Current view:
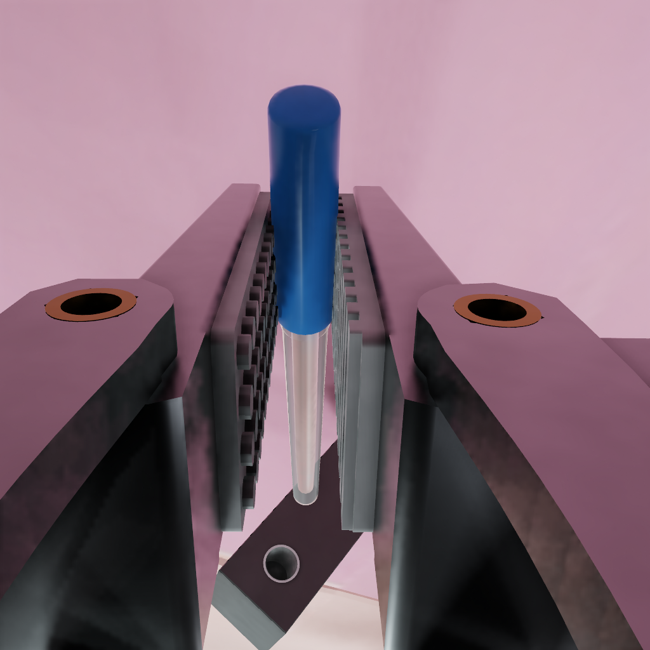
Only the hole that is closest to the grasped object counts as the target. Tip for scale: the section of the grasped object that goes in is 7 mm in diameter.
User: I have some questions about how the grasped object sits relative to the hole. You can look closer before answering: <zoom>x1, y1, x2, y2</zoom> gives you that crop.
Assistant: <zoom>210, 440, 380, 610</zoom>
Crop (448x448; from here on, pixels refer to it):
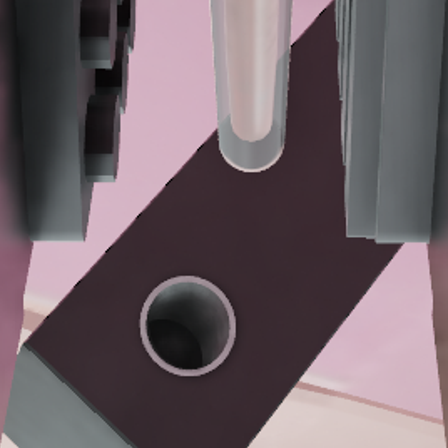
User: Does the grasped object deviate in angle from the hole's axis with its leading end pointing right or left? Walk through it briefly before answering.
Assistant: Leading end at (251, 143)
30 mm back along its center line: (251, 20)
If it were straight, that would be at (326, 23)
The difference has a component of 74.1 px left
At about 10.91 px/mm, that's 74.1 / 10.91 = 6.8 mm
Its back end leans asin(6.8 / 30) = 13° that way, so its leading end points right
Answer: Right
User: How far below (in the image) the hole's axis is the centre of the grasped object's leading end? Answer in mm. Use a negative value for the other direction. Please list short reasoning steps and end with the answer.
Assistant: Leading end at (251, 143), hole at (188, 325)
Gap along the axis ≈ 32.1 mm
Pushed straight in, it lands at (190, 240)
Its miss has a component of 84.3 px toward the top of the picture
Scale that way ≈ 8.69 px/mm
Offset = 84.3 / 8.69 = 9.7 mm
Answer: -9.7
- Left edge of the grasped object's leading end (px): (218, 143)
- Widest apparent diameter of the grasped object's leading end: 66 px
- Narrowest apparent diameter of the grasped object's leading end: 63 px
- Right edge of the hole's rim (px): (230, 328)
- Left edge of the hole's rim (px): (145, 322)
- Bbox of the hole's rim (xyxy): [145, 281, 230, 369]
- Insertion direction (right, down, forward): [-0.25, 0.56, 0.79]
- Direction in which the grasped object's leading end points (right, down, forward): [-0.02, 0.58, 0.81]
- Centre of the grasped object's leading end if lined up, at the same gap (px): (250, 237)
